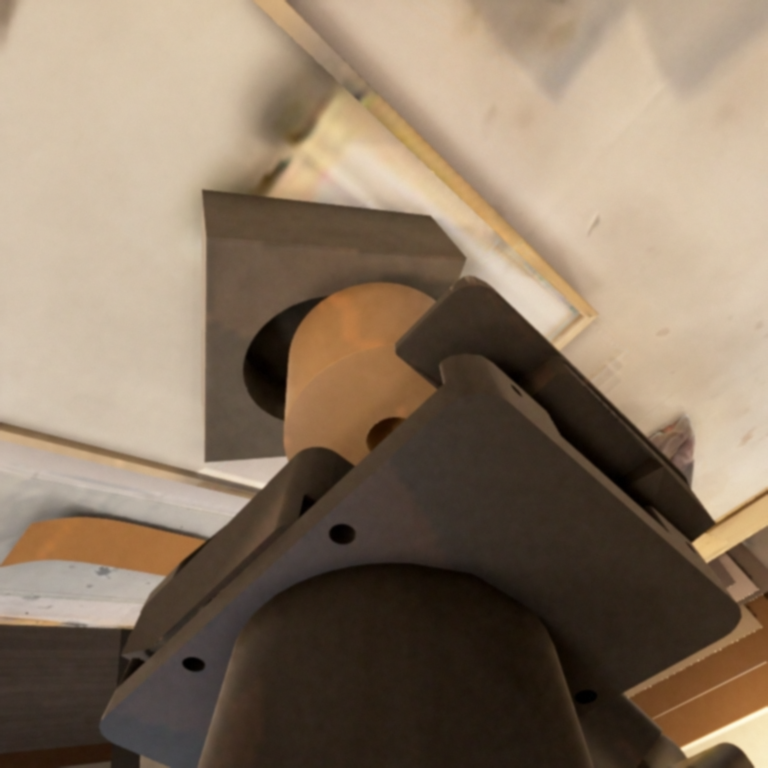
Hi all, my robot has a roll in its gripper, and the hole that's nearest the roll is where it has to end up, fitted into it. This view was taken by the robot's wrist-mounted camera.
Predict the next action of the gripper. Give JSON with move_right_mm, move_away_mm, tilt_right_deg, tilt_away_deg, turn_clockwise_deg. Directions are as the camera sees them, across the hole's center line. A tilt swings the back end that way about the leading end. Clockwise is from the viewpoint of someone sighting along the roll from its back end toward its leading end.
{"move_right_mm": -18.8, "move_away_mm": 4.3, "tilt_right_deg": 7, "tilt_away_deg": 12, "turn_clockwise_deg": 0}

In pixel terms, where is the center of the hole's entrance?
(328, 366)

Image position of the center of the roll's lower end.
(376, 363)

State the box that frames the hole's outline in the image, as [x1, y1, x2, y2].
[243, 295, 406, 424]

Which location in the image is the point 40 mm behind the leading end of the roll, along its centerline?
(389, 424)

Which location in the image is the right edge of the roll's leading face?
(458, 337)

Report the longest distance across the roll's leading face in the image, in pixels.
172 px

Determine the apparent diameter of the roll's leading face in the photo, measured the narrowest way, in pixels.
148 px

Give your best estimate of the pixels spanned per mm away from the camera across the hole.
1.8

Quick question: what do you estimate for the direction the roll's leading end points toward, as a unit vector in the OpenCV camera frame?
[-0.13, -0.54, 0.83]

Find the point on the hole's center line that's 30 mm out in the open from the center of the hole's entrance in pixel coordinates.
(344, 416)

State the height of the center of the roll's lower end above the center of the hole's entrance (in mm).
13.2 mm

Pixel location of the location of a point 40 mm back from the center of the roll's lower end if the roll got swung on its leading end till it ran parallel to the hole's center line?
(408, 436)

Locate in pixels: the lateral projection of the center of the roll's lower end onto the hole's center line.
(335, 387)

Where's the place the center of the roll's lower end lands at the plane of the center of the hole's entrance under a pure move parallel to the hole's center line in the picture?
(367, 343)

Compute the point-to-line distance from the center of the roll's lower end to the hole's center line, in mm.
19.3 mm
